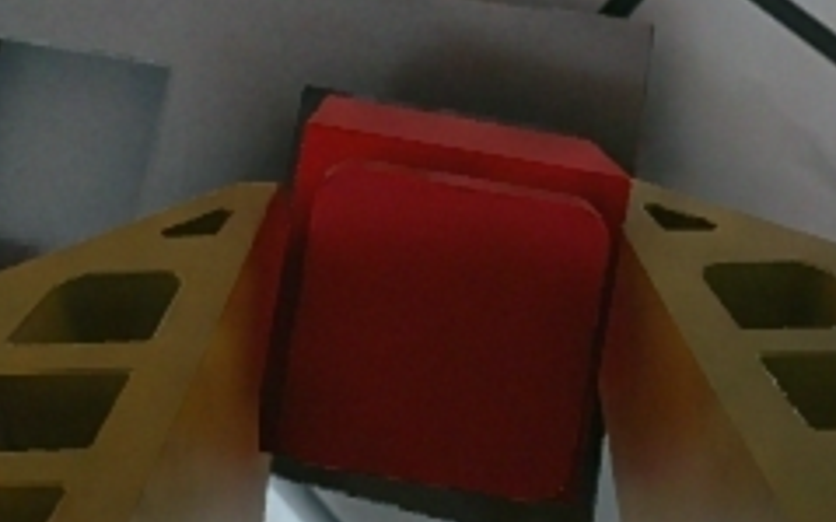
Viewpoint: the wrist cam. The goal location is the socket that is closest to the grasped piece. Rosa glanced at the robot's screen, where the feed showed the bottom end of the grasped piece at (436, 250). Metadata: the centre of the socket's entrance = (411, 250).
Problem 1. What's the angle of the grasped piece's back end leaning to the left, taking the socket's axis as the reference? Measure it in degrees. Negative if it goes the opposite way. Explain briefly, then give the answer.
Leading end at (436, 250)
20 mm back along its center line: (442, 318)
If it were straight, that would be at (411, 266)
The difference has a component of 29.6 px to the right
At about 10.54 px/mm, that's 29.6 / 10.54 = 2.8 mm
Its back end leans asin(2.8 / 20) = 8° that way, so its leading end points to the left
Answer: -8
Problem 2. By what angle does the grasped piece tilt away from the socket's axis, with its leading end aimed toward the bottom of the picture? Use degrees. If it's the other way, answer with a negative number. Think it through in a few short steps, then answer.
Leading end at (436, 250)
20 mm back along its center line: (442, 318)
If it were straight, that would be at (411, 266)
The difference has a component of 53.3 px toward the bottom of the picture
At about 11.27 px/mm, that's 53.3 / 11.27 = 4.7 mm
Its back end leans asin(4.7 / 20) = 14° that way, so its leading end points toward the top of the picture
Answer: -14
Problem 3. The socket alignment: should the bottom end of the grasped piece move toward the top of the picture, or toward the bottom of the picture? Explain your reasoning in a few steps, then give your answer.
Leading end at (436, 250), socket at (411, 250)
Gap along the axis ≈ 7.9 mm
Pushed straight in, it lands at (443, 245)
Its miss has a component of 5.7 px toward the top of the picture
Scale that way ≈ 8.27 px/mm
Offset = 5.7 / 8.27 = 0.7 mm
Answer: Down
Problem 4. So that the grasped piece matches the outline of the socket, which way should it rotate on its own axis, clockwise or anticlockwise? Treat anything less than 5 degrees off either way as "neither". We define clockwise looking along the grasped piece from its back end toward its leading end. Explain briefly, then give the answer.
Across its leading end, its midline runs from (303, 227) to (568, 272)
Matched to the socket, that would run from (303, 228) to (568, 271)
So it's rolled about 1° clockwise
Answer: neither
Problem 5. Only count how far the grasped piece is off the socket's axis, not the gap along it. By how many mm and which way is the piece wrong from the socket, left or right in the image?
4.1 mm right
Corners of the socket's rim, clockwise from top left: (304, 84), (577, 131), (534, 440), (244, 372)
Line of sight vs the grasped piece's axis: 18 degrees
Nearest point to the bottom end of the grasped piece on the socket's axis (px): (402, 256)
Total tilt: 16 degrees
